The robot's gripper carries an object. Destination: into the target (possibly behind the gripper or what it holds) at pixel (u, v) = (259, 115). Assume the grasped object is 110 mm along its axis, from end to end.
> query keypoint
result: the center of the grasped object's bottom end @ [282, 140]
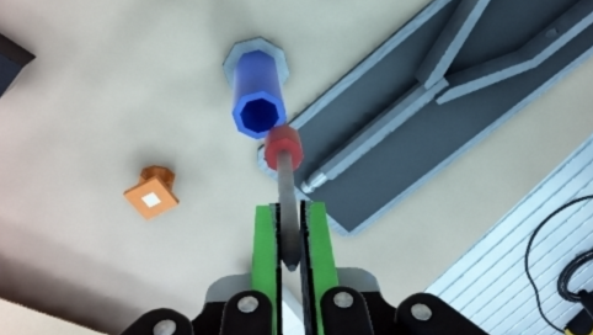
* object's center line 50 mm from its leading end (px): [285, 182]
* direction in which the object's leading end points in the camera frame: [-0.13, -0.33, 0.93]
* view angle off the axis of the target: 26°
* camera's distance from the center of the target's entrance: 27.0 cm
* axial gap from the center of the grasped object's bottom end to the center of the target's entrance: 32 mm
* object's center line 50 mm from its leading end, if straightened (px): [291, 195]
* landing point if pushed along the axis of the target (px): [278, 115]

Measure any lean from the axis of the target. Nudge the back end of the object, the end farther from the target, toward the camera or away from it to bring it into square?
Away from it

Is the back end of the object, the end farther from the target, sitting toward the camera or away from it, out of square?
Toward the camera

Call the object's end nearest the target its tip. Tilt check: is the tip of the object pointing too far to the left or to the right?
right
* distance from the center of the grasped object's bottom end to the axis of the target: 11 mm
